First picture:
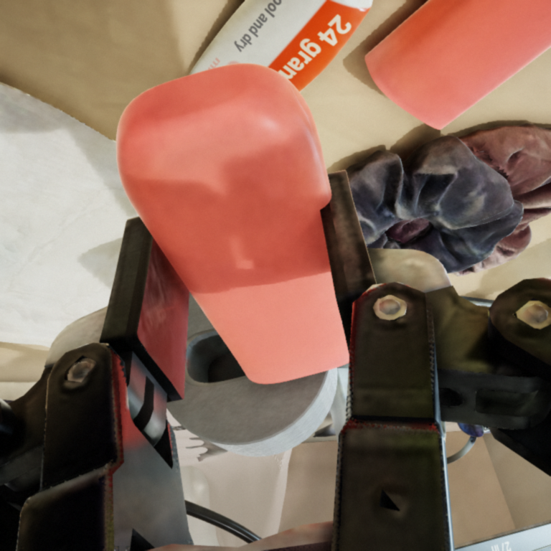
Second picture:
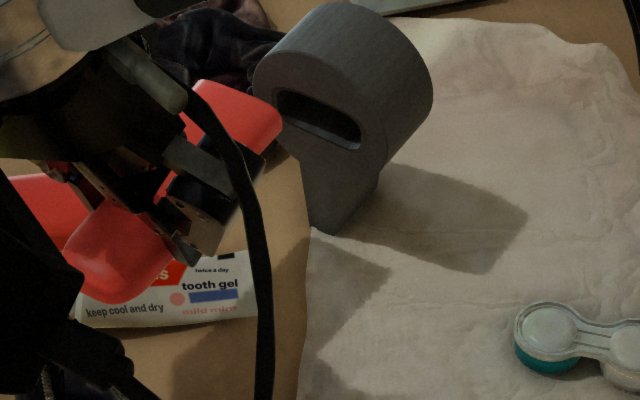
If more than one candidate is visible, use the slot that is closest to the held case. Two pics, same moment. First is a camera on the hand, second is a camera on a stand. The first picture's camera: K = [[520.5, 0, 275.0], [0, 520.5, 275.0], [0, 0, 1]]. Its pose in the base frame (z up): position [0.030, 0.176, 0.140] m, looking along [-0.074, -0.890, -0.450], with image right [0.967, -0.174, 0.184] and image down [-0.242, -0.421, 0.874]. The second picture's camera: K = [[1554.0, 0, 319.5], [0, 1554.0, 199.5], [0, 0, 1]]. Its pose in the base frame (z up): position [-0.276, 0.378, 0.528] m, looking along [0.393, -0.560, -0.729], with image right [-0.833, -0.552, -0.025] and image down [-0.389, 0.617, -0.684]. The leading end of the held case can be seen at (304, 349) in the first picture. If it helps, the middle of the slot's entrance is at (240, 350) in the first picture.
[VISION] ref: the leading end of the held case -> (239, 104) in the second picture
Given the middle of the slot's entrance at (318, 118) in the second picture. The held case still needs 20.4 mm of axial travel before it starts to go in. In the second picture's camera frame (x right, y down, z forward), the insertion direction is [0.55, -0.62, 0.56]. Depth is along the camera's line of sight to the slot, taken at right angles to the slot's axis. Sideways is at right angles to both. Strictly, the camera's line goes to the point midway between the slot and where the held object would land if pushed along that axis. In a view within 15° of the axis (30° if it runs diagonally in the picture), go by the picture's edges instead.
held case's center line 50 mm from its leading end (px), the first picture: (270, 273)
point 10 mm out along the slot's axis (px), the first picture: (233, 342)
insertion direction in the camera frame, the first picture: [0.17, 0.42, 0.89]
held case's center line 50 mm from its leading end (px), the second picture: (170, 186)
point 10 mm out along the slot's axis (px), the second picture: (304, 132)
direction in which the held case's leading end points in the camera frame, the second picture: [0.53, -0.69, 0.50]
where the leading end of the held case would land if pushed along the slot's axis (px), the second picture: (267, 76)
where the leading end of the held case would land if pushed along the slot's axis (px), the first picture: (311, 365)
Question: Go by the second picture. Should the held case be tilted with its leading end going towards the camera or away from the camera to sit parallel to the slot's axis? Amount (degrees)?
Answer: away, 4 degrees
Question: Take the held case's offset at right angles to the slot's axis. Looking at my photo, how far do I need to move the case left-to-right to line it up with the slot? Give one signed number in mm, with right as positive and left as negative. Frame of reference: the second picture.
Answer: +27.6 mm
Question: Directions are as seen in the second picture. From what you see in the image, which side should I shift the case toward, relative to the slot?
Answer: The right
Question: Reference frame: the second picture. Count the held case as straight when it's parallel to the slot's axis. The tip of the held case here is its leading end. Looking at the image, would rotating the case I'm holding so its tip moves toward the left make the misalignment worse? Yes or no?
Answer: Yes
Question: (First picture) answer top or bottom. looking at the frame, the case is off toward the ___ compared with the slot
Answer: bottom
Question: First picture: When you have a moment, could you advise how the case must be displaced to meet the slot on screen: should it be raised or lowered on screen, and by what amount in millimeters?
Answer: Raised, 7.1 mm
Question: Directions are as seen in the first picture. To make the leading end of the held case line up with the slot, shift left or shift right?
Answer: left
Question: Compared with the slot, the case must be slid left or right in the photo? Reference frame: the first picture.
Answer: Left
